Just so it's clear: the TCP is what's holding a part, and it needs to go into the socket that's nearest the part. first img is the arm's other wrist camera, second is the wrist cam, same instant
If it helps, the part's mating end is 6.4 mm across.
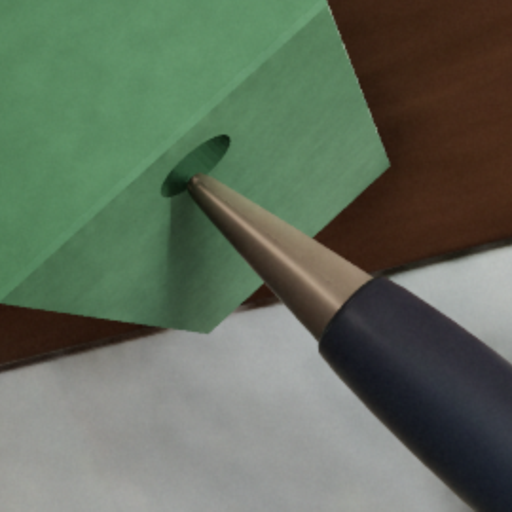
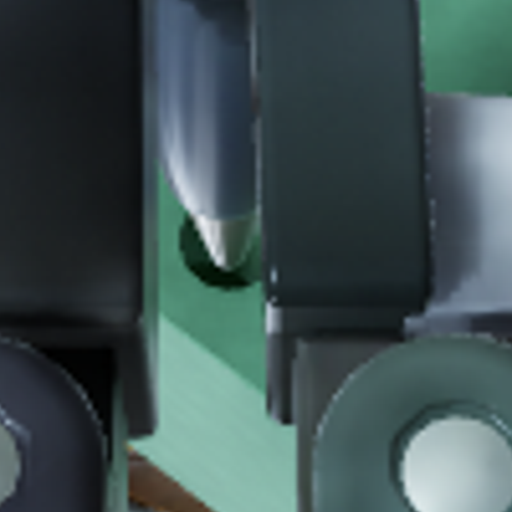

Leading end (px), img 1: x=191, y=178
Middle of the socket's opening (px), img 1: x=195, y=166
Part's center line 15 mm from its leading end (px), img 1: x=330, y=300
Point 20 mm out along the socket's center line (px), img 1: x=362, y=346
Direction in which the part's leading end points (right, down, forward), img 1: [-0.76, -0.64, 0.13]
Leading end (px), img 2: x=228, y=259
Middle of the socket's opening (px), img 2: x=228, y=242
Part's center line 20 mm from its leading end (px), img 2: x=228, y=151
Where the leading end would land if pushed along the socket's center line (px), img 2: x=227, y=263
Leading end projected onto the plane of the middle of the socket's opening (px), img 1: x=183, y=170

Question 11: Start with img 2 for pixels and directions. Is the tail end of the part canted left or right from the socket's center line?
Left

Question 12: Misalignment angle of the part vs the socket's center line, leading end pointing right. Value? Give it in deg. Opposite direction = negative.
6

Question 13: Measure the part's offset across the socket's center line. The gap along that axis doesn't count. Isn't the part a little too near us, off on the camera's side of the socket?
Yes

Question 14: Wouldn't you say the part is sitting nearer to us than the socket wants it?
Yes

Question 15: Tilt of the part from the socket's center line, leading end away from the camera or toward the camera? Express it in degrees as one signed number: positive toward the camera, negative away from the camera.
1

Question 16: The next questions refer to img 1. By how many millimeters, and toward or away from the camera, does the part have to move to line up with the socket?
1.3 mm away from the camera.
